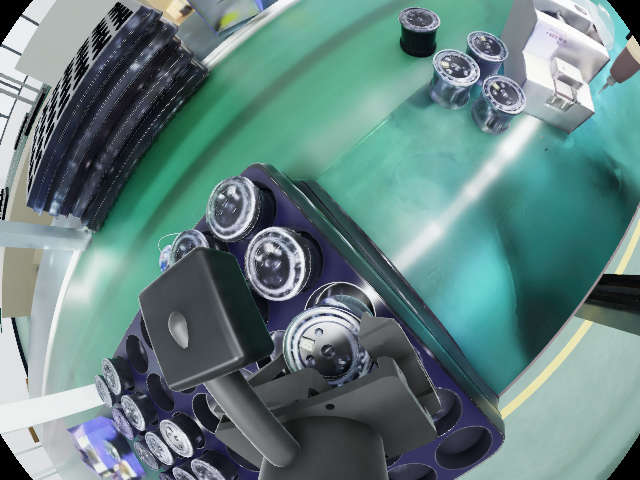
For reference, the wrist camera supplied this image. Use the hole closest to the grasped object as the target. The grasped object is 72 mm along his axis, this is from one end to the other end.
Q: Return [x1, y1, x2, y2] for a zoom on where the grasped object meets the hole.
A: [270, 270, 410, 410]
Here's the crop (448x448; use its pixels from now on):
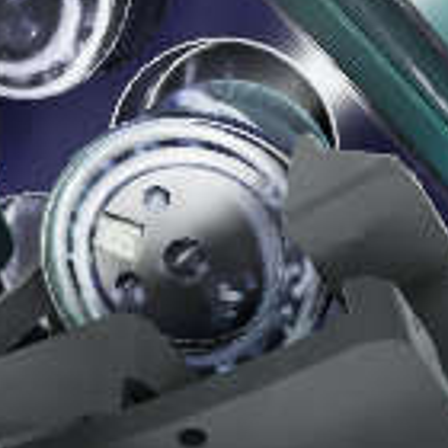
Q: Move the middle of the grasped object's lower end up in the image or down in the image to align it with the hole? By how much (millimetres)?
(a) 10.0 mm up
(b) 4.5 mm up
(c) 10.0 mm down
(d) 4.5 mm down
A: a
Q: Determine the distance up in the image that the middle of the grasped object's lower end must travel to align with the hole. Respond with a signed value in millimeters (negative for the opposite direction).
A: 10.0
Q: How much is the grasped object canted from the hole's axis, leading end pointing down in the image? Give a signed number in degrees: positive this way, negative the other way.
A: 0.7
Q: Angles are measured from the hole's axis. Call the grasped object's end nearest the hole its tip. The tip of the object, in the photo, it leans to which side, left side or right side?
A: left
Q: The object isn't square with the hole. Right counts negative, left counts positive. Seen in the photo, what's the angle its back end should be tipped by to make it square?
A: 2.0°
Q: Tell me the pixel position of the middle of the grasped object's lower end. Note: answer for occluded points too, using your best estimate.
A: [226, 187]
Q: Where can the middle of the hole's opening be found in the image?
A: [220, 152]
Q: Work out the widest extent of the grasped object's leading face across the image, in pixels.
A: 220 px
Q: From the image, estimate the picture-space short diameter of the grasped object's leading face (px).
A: 209 px
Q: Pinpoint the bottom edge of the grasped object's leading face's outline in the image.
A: [225, 289]
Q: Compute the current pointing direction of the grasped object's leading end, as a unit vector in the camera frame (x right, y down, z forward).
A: [0.22, 0.09, 0.97]
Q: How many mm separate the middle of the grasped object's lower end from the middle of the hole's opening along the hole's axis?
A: Hard to tell from this far: roughly 0 to 14 mm. A closer look would settle it.
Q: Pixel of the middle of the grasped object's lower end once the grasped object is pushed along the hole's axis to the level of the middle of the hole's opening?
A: [230, 182]
